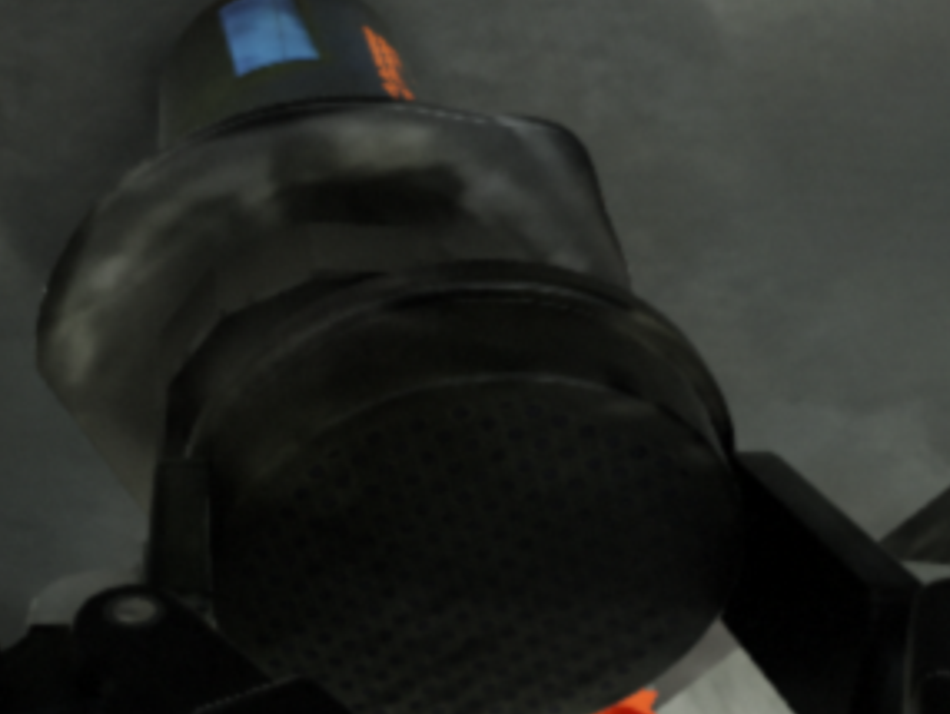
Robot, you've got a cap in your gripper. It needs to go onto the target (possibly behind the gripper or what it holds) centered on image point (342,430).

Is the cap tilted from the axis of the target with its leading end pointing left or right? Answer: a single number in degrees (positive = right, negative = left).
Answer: 1

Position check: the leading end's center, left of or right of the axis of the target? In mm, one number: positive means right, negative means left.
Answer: 14

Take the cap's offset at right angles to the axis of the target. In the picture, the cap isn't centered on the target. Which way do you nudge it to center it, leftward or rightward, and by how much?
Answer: Leftward, 14 mm

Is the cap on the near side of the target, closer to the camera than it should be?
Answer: Yes

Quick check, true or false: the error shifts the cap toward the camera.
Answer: True

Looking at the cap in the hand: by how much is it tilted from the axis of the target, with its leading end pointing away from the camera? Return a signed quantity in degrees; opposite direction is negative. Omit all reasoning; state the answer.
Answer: -1
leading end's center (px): [449, 487]
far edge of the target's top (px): [375, 563]
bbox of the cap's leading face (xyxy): [182, 259, 724, 660]
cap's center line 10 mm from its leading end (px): [462, 539]
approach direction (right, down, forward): [-0.01, -0.60, 0.80]
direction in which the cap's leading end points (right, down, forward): [0.00, -0.62, 0.79]
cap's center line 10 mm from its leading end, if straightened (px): [462, 537]
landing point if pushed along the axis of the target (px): [414, 359]
